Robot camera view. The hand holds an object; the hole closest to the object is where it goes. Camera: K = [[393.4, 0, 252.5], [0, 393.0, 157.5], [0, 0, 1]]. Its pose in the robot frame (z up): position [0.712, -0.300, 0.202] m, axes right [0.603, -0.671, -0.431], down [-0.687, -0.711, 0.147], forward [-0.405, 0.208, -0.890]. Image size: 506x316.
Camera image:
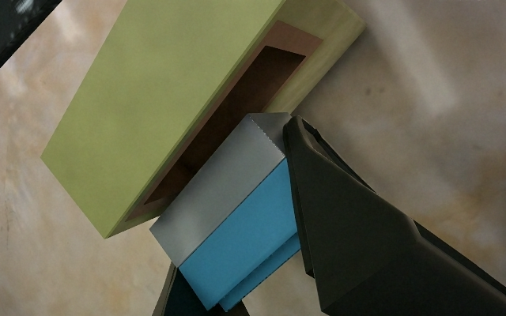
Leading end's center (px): (218, 170)
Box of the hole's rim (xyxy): [142, 45, 306, 205]
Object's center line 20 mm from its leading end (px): (250, 209)
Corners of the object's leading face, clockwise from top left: (247, 112), (287, 111), (197, 210), (148, 229)
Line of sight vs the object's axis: 74 degrees
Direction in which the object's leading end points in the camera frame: [-0.63, -0.74, 0.25]
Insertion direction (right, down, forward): [-0.67, -0.71, 0.21]
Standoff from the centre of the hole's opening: 0.0032 m
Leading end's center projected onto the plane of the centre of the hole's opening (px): (212, 164)
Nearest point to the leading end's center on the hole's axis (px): (231, 136)
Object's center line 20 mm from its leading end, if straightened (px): (252, 208)
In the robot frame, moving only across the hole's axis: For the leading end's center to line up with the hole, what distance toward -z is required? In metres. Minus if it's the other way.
-0.0138
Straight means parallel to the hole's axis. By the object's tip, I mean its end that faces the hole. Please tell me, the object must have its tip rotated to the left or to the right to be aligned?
To the left.
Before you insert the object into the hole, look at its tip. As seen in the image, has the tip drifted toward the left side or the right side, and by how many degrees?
The right side, 3 degrees
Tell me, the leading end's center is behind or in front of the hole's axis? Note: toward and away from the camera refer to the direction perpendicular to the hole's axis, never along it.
Behind
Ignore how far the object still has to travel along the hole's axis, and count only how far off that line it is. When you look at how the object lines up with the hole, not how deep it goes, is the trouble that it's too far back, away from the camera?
Yes
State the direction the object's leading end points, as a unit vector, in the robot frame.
[0.03, 1.00, -0.06]
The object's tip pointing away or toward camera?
away
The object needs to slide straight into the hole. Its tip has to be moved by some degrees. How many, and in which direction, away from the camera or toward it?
2 degrees, toward the camera.
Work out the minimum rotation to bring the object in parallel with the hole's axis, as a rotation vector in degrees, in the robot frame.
[3, 0, 2]
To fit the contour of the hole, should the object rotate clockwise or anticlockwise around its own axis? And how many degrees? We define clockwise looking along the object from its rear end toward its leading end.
1 degree clockwise
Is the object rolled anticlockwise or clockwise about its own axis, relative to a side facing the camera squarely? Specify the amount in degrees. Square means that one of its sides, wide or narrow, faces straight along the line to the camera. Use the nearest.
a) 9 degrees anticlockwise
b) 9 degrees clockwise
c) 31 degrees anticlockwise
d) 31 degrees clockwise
c
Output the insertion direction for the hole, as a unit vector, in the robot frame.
[0.00, 1.00, 0.00]
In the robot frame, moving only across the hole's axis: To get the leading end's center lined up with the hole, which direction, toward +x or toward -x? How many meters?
0.0207 m +x
